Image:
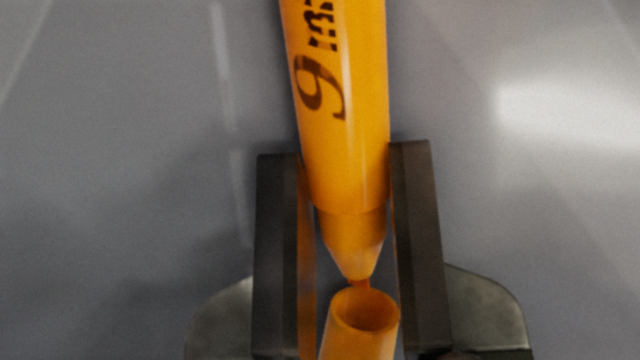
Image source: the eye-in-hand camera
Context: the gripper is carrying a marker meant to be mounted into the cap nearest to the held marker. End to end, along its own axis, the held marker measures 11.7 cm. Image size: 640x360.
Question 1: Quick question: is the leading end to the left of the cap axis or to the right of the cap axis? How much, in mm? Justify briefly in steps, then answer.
Leading end at [361, 287], cap at [364, 309]
Gap along the axis ≈ 5.8 mm
Pushed straight in, it lands at [358, 306]
Its miss has a component of 7.1 px left
Scale that way ≈ 4.43 px/mm
Offset = 7.1 / 4.43 = 1.6 mm
Answer: Left, 1.6 mm

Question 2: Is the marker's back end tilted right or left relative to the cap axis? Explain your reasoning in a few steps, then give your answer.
Leading end at [361, 287]
50 mm back along its center line: [342, 80]
If it were straight, that would be at [399, 78]
The difference has a component of 55.2 px left
At about 5.58 px/mm, that's 55.2 / 5.58 = 9.9 mm
Its back end leans asin(9.9 / 50) = 11° that way, so its leading end points right
Answer: Left

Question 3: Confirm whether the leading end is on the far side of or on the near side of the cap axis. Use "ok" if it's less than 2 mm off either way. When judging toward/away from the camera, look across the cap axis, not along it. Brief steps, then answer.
Leading end at [361, 287], cap at [364, 309]
Gap along the axis ≈ 5.8 mm
Pushed straight in, it lands at [358, 306]
Its miss has a component of 1.0 px to the far side
Scale that way ≈ 3.04 px/mm
Offset = 1.0 / 3.04 = 0.3 mm
Answer: ok

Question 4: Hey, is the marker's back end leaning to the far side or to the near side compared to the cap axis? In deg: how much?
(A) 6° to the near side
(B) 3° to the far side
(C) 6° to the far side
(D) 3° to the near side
D

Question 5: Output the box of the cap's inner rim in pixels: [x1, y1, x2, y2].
[335, 288, 394, 331]
